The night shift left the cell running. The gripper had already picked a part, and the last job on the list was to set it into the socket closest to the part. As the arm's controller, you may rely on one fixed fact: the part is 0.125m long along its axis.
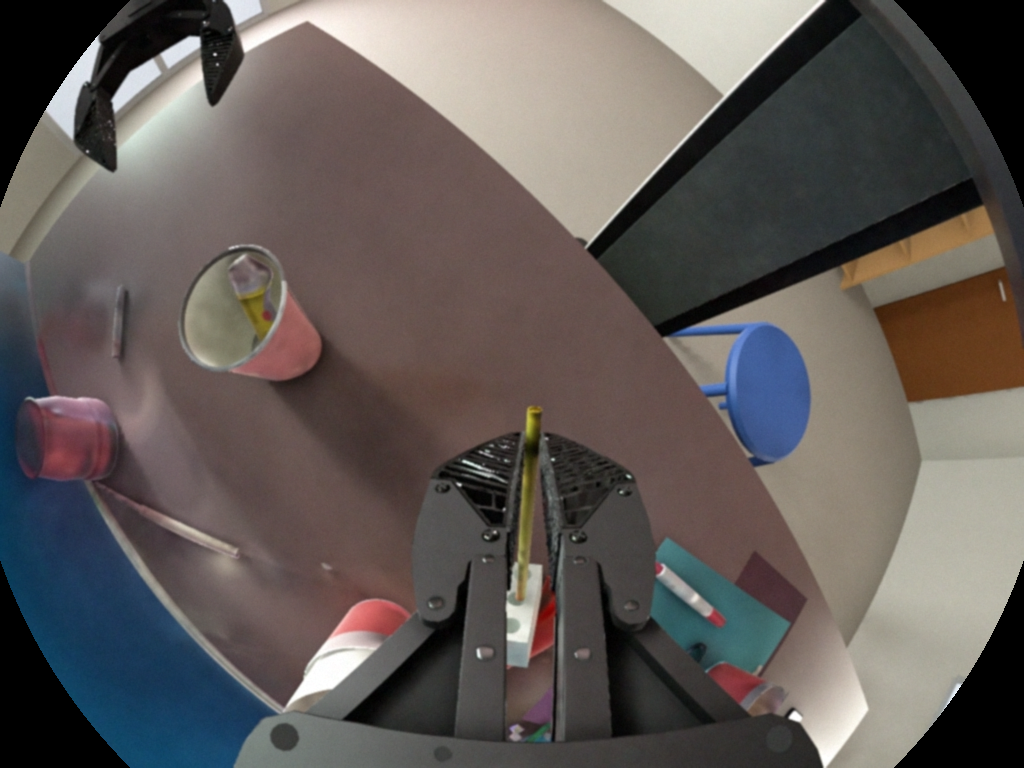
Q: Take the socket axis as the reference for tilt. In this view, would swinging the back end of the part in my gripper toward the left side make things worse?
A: No
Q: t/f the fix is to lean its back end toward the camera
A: false
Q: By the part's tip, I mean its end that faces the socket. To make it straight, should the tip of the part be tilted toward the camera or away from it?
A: The tip should be tilted 2° toward the camera.
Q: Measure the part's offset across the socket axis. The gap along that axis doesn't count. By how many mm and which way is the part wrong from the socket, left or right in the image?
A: 2 mm right
